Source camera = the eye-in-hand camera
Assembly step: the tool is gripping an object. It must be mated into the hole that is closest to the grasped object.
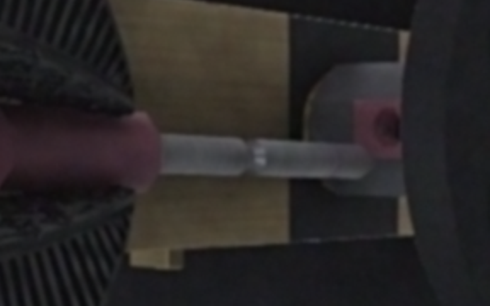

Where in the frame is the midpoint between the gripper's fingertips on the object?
x=90, y=150

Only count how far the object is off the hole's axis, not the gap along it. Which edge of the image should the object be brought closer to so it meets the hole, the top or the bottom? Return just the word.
top

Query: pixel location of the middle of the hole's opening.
x=387, y=128

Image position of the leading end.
x=369, y=162

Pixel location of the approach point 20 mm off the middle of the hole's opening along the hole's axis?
x=314, y=125

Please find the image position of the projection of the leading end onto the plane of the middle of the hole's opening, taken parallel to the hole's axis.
x=379, y=162

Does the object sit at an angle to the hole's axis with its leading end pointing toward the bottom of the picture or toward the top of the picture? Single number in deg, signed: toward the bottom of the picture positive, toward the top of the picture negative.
1.0

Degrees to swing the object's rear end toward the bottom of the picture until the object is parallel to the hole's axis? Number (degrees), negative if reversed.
1.0

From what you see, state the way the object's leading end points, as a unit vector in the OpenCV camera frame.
[0.51, -0.04, 0.86]

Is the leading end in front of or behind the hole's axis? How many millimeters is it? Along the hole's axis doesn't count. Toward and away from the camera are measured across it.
1.9 mm behind

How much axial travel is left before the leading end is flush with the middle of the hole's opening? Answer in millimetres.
3.0 mm
